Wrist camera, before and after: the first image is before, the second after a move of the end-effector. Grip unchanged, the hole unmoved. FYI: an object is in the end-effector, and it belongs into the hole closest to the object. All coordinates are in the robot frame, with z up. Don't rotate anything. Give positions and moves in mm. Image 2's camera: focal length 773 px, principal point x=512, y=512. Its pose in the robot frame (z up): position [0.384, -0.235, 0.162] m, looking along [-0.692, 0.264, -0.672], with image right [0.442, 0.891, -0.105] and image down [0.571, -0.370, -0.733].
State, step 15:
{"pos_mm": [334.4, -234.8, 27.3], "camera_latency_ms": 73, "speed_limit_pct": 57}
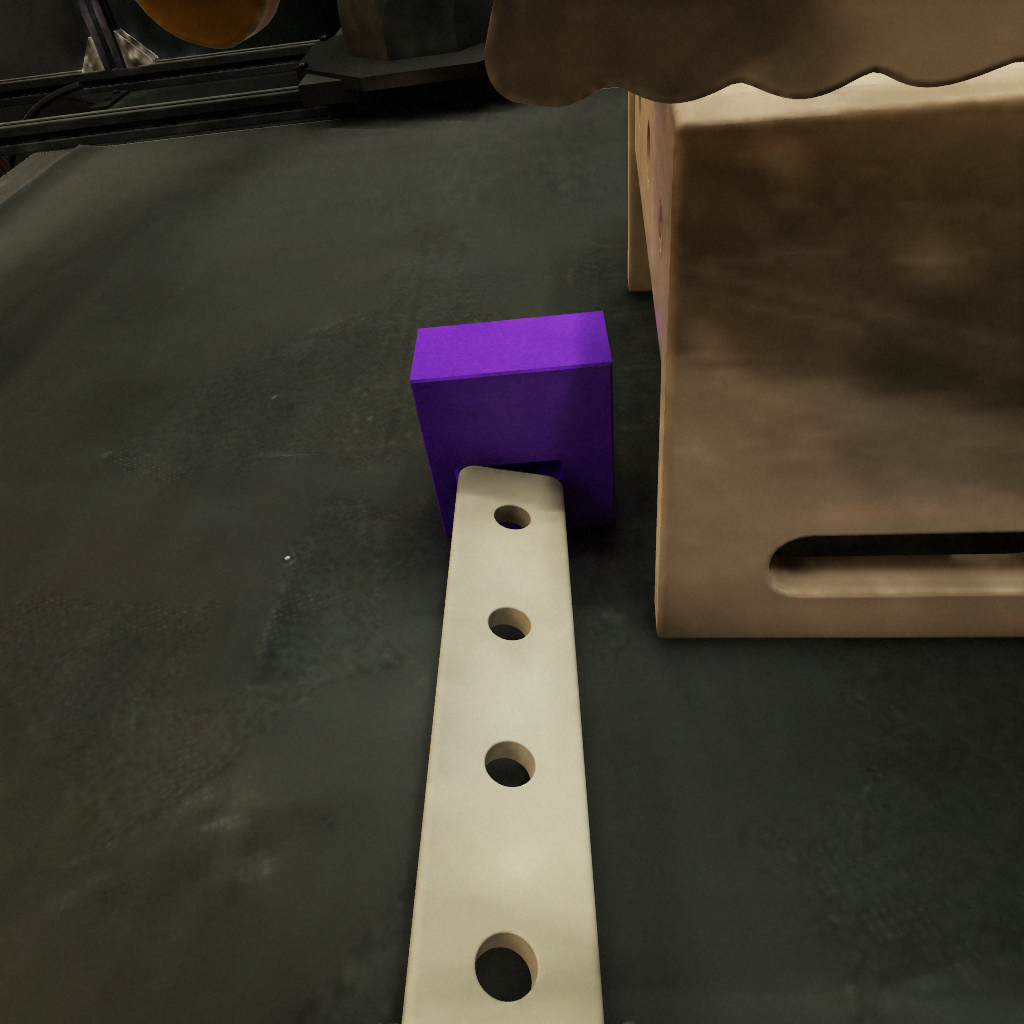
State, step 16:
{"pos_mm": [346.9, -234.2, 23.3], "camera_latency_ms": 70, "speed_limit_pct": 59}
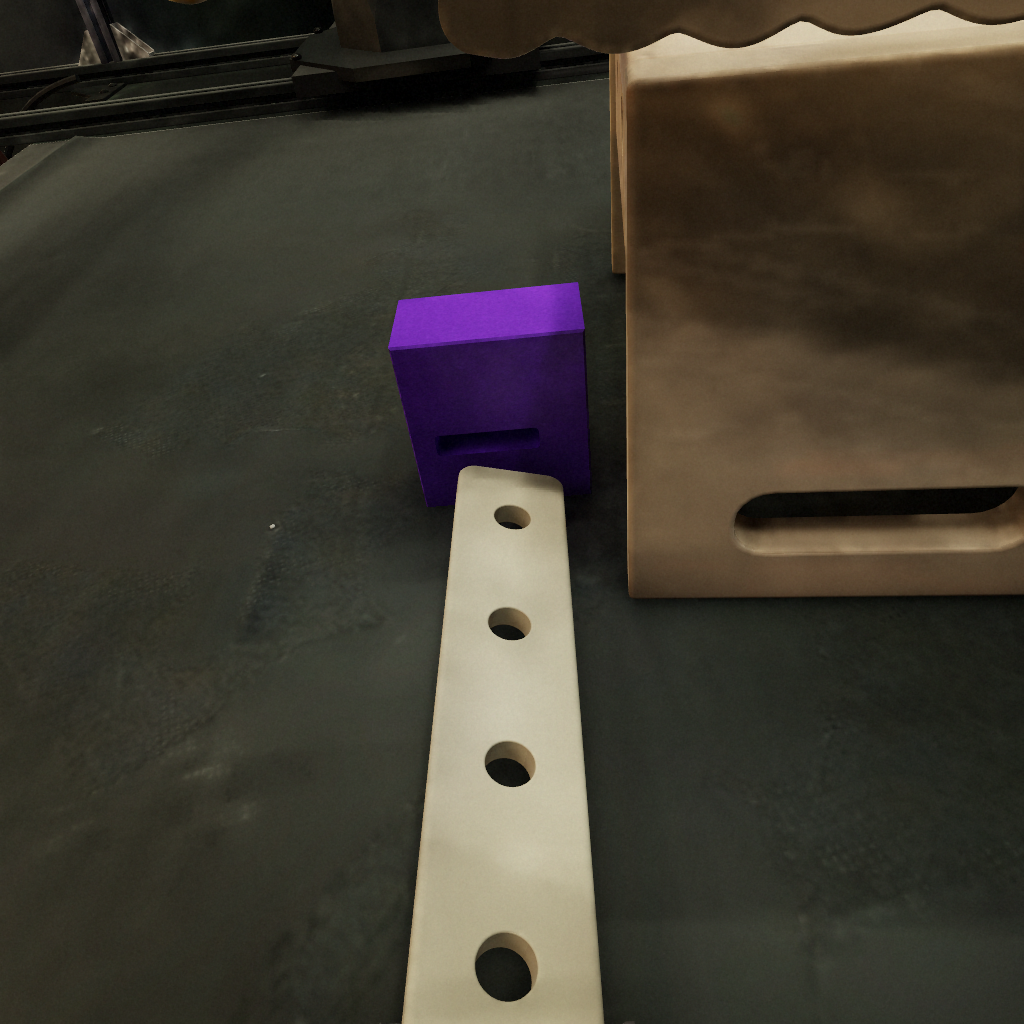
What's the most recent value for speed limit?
59%
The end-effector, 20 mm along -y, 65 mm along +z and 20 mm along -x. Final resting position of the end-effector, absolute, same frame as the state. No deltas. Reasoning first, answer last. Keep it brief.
Now at [346.9, -234.2, 23.3]
Move by [-20.0, -20.0, 65.0]
x: 346.9 - 20.0 = 326.9
y: -234.2 - 20.0 = -254.2
z: 23.3 + 65.0 = 88.3
Answer: [326.9, -254.2, 88.3]
